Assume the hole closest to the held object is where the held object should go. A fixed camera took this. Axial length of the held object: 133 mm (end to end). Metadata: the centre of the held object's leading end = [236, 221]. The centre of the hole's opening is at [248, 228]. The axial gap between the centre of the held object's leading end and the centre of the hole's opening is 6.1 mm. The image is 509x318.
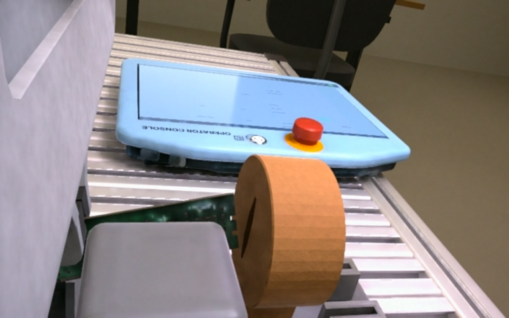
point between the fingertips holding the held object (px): [64, 241]
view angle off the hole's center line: 74 deg
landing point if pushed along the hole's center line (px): [250, 221]
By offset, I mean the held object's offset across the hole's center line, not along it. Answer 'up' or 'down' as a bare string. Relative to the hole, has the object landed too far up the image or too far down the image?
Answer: up
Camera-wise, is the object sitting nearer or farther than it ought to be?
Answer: nearer
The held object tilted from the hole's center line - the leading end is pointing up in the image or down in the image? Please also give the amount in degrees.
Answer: up, 12 deg
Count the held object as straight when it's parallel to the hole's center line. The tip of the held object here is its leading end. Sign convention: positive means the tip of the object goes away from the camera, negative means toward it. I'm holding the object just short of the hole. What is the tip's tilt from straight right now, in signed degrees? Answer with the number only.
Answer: -9
